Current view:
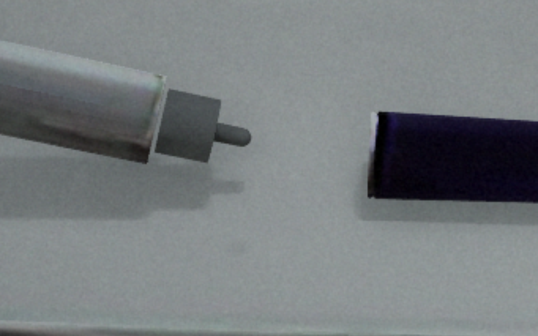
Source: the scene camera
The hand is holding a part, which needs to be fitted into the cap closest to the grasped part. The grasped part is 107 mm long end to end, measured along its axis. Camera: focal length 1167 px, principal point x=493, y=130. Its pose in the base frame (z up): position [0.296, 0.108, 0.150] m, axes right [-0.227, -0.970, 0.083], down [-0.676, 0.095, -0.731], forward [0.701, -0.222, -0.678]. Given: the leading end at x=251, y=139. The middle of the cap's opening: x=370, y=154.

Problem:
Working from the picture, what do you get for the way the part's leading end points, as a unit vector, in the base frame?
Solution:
[-0.17, -0.95, -0.25]
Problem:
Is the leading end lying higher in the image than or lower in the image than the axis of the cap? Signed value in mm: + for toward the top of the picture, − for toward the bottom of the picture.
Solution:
1.4
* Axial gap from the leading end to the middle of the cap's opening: 17.1 mm
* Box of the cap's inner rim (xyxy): [367, 118, 372, 190]
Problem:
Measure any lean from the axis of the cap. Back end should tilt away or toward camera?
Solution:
away
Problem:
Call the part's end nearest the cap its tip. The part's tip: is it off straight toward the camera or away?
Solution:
Away, by 11°.
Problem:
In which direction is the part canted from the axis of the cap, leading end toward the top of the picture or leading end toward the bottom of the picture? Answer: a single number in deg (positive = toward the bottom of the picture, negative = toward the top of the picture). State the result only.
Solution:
9
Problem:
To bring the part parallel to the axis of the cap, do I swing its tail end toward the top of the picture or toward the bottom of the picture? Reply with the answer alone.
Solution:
Down
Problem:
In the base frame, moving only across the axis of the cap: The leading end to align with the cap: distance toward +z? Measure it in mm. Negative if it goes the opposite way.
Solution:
-2.4
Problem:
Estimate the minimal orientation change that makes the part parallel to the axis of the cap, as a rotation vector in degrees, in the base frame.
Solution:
[-14, 3, -2]
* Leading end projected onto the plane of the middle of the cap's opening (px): x=370, y=144
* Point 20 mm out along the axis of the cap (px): x=232, y=148
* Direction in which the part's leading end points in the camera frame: [0.94, 0.21, 0.26]
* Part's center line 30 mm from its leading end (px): x=34, y=94
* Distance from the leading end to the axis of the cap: 2.4 mm
